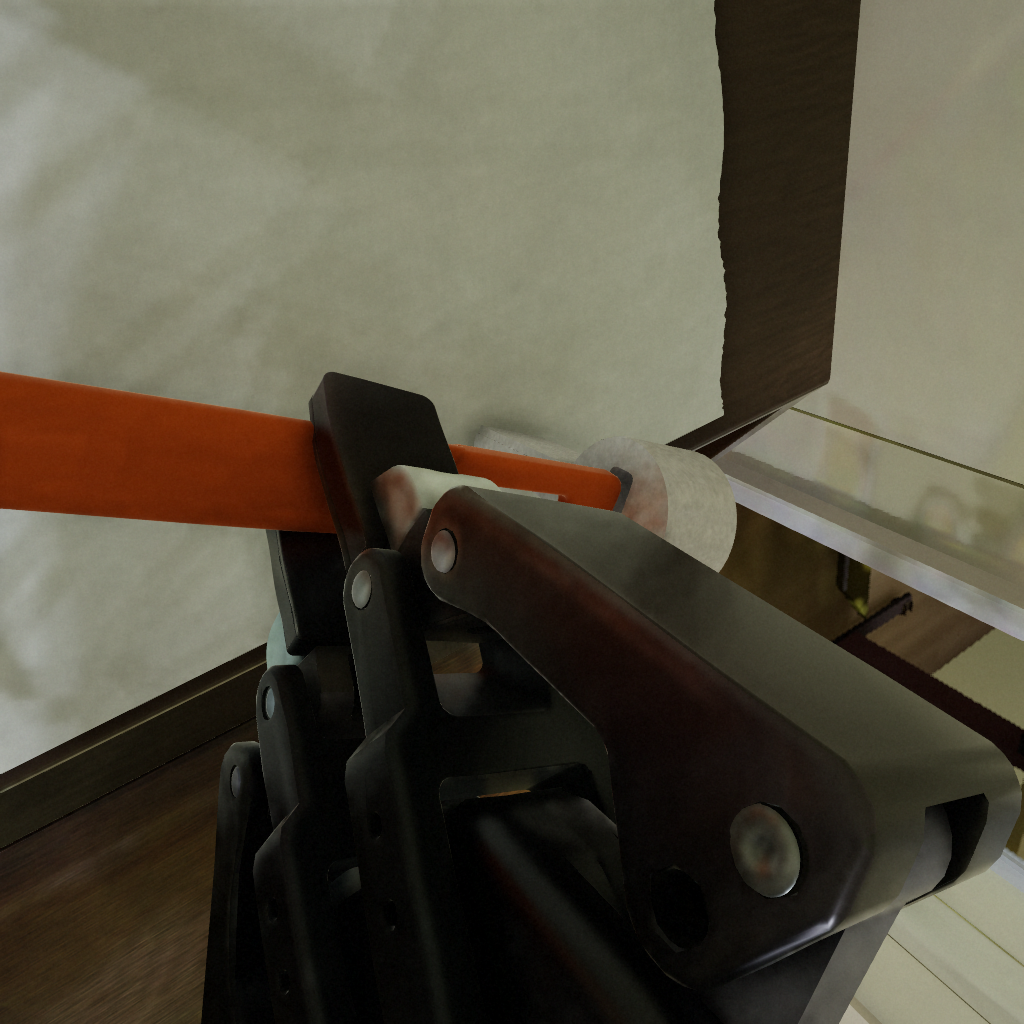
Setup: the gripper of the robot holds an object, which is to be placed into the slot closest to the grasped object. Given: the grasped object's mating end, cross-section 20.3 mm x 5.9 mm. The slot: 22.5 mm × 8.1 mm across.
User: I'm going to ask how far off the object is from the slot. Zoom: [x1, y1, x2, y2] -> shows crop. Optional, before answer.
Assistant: [520, 410, 720, 610]
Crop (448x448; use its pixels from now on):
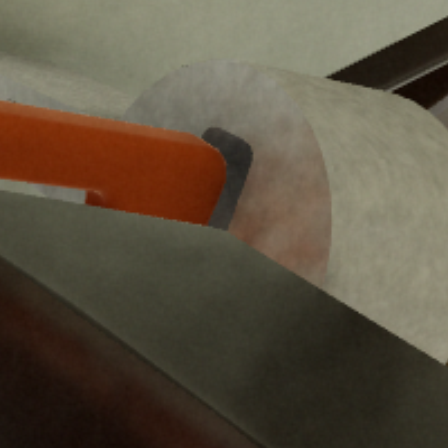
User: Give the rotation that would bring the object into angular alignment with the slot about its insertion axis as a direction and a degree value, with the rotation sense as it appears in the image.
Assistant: anticlockwise 5 deg
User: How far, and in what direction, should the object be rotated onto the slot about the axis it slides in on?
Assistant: 5 degrees counterclockwise
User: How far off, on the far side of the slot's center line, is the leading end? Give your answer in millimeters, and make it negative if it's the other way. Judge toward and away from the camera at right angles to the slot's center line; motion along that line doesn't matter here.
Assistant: 0.1
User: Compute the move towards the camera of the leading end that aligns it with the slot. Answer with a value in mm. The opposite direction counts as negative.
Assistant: 0.1
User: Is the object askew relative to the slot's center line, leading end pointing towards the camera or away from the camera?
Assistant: Away
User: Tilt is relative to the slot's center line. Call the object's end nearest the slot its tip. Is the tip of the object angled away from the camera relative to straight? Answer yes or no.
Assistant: yes
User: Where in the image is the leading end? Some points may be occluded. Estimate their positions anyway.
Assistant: [188, 229]
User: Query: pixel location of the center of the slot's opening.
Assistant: [196, 233]
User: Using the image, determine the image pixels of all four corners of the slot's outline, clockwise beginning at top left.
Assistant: [206, 121], [257, 147], [186, 345], [139, 314]
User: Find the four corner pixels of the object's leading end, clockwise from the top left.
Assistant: [204, 140], [241, 164], [172, 318], [138, 291]
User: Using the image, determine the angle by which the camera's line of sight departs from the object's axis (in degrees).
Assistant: 42°
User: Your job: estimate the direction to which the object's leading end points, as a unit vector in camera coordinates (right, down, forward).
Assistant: [0.75, 0.07, 0.65]
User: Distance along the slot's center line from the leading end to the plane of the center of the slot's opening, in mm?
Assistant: 1.2 mm
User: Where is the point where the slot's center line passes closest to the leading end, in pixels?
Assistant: [188, 232]
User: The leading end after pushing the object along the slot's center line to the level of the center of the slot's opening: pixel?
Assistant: [196, 230]
